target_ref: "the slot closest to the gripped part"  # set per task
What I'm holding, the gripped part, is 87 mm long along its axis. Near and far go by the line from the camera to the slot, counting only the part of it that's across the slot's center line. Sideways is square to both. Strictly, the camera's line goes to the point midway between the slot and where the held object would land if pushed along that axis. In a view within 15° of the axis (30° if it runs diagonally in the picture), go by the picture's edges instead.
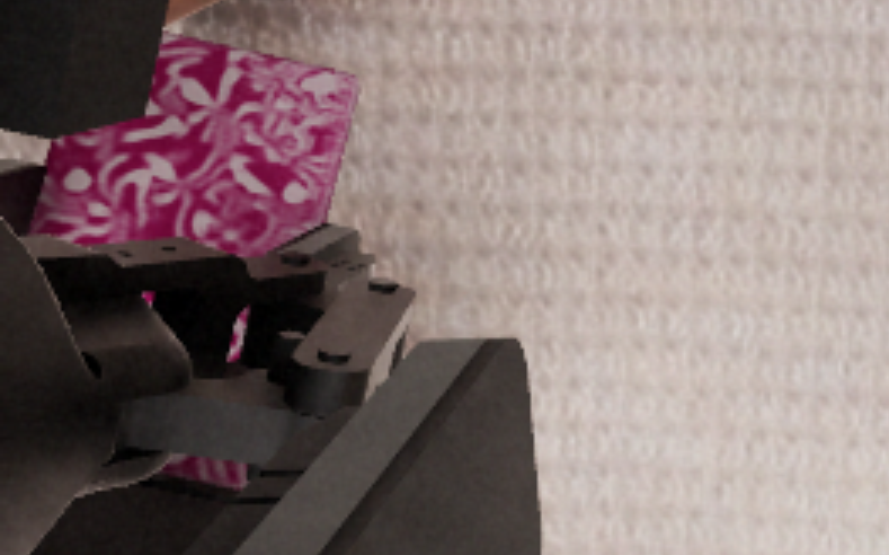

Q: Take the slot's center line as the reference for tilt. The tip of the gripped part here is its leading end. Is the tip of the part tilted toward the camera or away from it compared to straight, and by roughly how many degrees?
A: Toward the camera, 20°
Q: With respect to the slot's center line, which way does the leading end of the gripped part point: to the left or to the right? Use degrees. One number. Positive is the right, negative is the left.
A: -6
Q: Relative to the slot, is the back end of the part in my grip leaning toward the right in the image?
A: Yes
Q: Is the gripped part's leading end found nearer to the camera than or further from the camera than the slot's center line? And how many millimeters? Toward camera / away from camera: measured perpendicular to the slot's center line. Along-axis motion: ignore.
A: Nearer, 0.7 mm
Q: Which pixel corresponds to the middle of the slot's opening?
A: (112, 474)
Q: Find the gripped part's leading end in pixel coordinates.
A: (114, 467)
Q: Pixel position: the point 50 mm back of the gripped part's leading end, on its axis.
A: (181, 219)
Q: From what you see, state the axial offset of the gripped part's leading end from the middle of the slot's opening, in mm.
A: 2.0 mm
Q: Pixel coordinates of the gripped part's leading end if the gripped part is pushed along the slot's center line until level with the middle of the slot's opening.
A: (112, 476)
